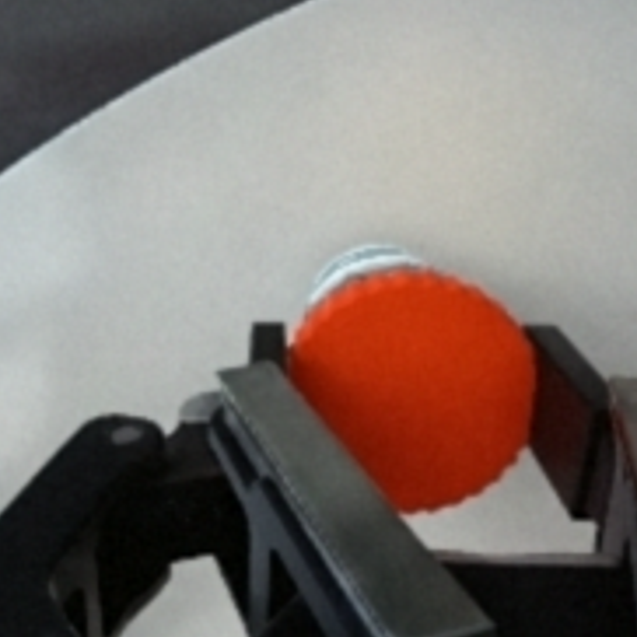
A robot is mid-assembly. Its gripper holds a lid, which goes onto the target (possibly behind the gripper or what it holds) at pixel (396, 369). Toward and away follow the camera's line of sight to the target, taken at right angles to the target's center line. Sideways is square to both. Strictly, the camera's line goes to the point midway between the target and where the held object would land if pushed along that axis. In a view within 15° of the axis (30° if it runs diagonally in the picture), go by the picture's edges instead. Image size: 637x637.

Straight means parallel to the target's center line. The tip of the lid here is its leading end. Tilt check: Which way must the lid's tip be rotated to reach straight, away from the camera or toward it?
The tip must be rotated 6° away from the camera.

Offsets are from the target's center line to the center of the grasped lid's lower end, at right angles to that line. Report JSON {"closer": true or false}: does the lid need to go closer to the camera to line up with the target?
{"closer": true}
